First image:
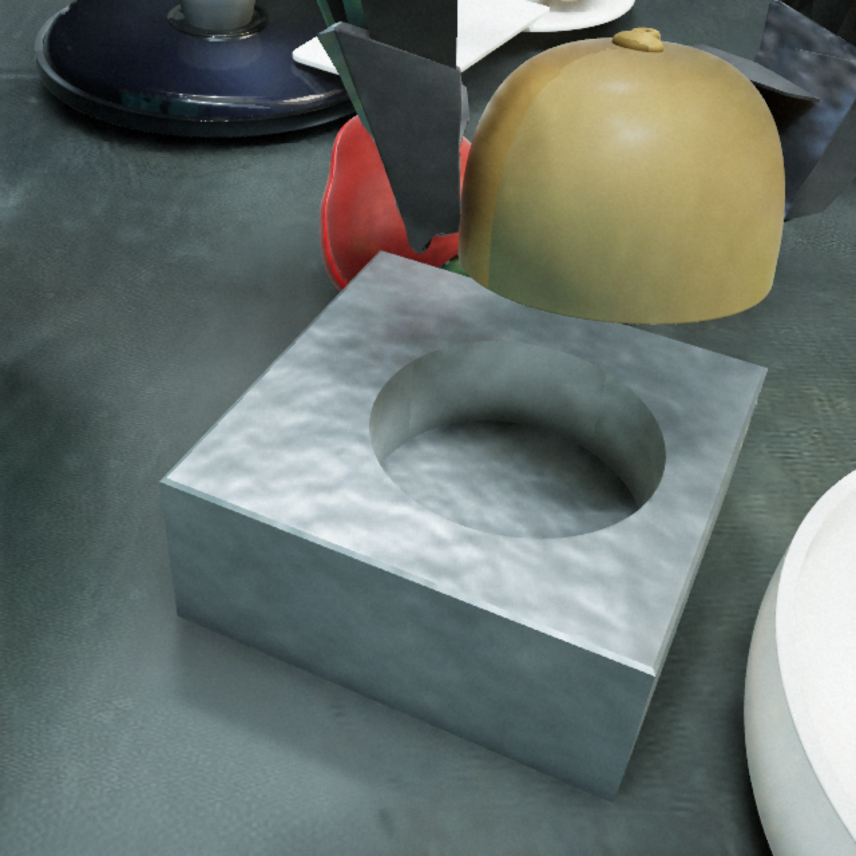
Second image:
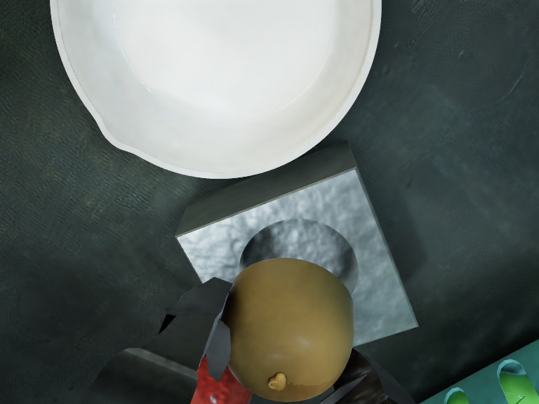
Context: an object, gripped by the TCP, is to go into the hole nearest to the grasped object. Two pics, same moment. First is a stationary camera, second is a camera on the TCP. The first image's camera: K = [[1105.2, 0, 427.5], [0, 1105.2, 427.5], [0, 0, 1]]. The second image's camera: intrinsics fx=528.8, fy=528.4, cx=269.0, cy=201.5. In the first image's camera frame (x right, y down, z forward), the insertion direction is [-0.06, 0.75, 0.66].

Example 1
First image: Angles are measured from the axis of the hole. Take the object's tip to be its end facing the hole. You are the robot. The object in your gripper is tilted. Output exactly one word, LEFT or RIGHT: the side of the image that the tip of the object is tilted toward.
RIGHT

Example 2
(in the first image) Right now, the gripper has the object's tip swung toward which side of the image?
Right
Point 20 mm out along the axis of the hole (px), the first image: (533, 338)
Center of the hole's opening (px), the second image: (297, 272)
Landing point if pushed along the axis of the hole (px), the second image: (288, 252)
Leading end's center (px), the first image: (613, 265)

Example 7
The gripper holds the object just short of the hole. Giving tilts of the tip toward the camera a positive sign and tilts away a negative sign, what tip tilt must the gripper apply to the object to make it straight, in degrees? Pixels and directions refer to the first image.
-11°

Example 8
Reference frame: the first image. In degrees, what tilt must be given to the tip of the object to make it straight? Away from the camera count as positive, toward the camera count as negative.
+11°
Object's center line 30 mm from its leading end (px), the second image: (279, 375)
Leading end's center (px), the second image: (289, 306)
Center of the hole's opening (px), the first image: (518, 430)
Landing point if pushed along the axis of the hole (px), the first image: (575, 450)
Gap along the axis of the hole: 0.0376 m

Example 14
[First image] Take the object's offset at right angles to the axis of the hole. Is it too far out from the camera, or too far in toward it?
Too far in toward the camera, 2.8 mm.
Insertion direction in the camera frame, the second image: [0.03, -0.42, 0.91]
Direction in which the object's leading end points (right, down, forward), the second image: [0.13, -0.56, 0.82]

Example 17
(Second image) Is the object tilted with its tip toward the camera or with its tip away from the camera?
It's tilted 10° with its tip toward the camera.

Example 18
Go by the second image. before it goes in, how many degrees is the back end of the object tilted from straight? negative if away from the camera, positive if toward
-10°

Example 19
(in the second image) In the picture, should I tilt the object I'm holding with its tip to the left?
Yes

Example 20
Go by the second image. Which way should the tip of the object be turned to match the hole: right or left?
Left
